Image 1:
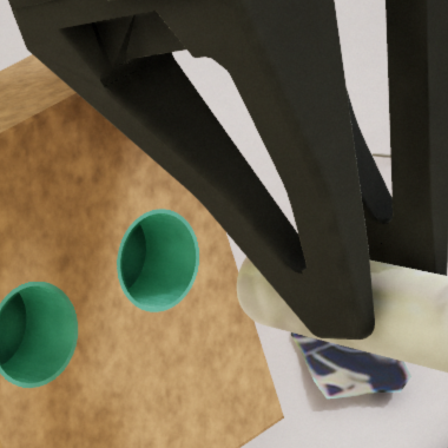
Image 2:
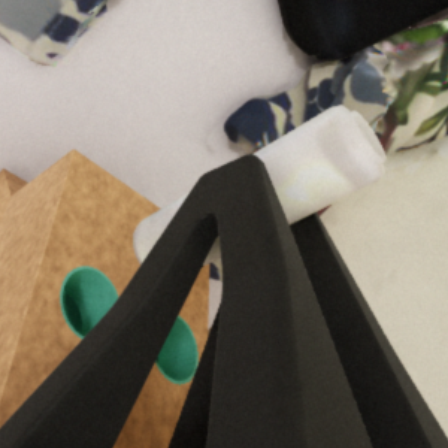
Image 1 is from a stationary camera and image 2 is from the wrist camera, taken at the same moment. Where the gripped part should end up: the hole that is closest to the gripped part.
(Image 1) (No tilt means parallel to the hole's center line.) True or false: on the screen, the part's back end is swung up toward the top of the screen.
False

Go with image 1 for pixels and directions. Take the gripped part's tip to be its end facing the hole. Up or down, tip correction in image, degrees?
Down 2°

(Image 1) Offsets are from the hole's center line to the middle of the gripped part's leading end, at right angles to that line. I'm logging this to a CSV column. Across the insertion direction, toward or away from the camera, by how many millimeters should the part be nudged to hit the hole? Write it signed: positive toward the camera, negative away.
4.5
